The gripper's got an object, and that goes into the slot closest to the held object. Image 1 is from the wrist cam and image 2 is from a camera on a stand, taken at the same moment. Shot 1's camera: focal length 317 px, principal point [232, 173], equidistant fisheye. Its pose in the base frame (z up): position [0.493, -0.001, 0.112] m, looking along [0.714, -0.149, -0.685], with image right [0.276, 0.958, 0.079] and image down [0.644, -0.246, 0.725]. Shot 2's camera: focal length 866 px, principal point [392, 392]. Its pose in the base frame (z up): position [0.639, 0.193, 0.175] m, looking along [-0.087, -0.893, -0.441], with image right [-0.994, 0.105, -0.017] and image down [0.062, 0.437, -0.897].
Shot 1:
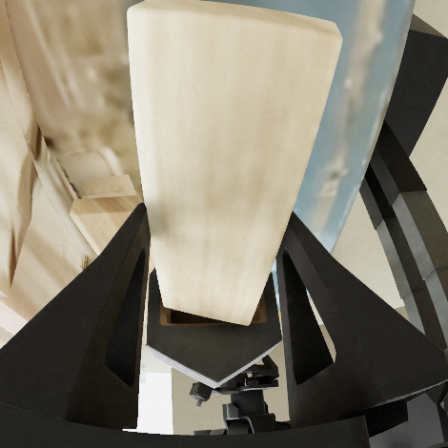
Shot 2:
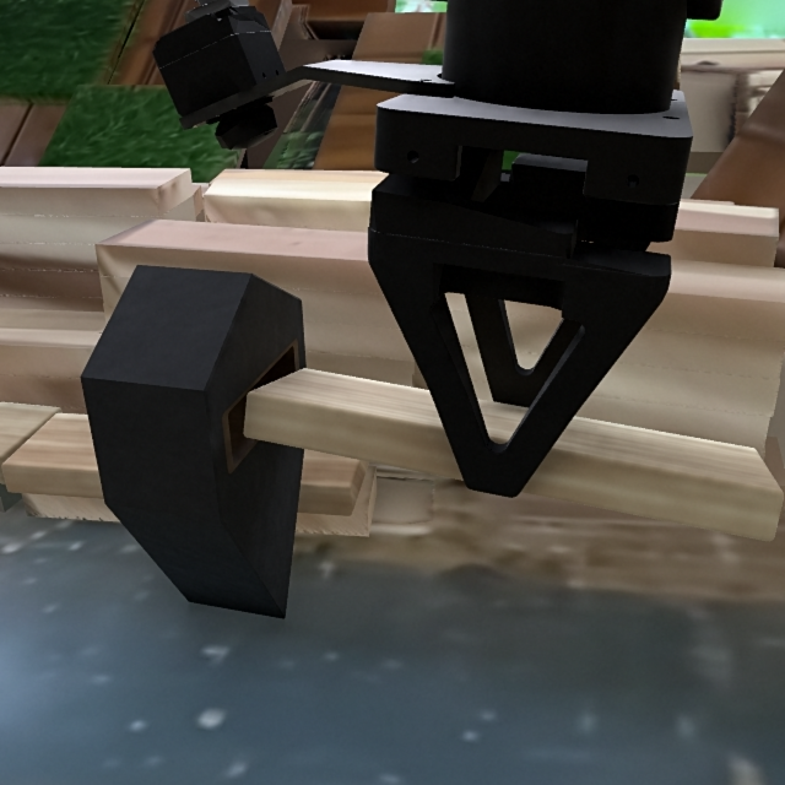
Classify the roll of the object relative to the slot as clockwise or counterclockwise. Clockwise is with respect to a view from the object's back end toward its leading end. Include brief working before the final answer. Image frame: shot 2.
Across its leading end, its midline runs from [272, 420] to [276, 378]
Matched to the slot, that would run from [274, 418] to [274, 379]
So it's rolled about 16° clockwise
=> clockwise
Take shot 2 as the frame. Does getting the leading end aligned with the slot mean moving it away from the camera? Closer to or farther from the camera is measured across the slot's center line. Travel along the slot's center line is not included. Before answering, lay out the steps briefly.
Shot 2: leading end at [274, 399], slot at [265, 401]
Shot 1: leading end at [208, 306], slot at [213, 308]
Let g be the gap along the axis, d the offset away from shot 2's camera, and s the offset downward in shot 2
s ≈ -0.9 mm
In shot 2 it looks 2.7 mm out along the axis: 0.92 g + 0.38 d = 2.7
In shot 1 it looks -2.7 mm across the axis (right is positive): -0.95 d + 0.32 s = -2.7
Solving: g = 1.9 mm, d = 2.5 mm
=> no
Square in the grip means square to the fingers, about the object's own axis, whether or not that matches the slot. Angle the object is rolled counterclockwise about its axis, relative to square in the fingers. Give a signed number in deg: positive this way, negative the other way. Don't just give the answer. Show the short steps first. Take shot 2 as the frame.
Across its leading end, its midline runs from [272, 420] to [276, 378]
Square in the fingers, that would run from [274, 419] to [274, 379]
So it's rolled about 14° clockwise
=> -14
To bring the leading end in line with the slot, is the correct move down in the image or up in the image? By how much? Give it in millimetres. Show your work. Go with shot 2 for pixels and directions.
Leading end at [274, 399], slot at [265, 401]
Gap along the axis ≈ 1.9 mm
Pushed straight in, it lands at [269, 398]
Its miss has a component of 2.9 px up in the image
Scale that way ≈ 3.15 px/mm
Offset = 2.9 / 3.15 = 0.9 mm
=> 0.9 mm down
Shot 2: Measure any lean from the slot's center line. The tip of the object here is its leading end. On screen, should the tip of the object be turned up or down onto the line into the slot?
down
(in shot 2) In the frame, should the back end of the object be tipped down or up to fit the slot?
up
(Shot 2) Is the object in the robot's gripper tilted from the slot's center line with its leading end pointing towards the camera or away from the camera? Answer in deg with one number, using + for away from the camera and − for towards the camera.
-2
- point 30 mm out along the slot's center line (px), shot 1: [215, 287]
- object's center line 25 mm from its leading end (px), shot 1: [209, 286]
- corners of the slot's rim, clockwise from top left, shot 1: [166, 294], [257, 292], [260, 320], [166, 323]
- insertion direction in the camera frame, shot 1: [-0.09, 0.69, 0.72]
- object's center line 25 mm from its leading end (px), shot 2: [349, 413]
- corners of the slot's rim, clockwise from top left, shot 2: [293, 344], [296, 391], [233, 466], [227, 413]
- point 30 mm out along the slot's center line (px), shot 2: [356, 411]
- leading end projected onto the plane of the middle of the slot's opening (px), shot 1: [208, 307]
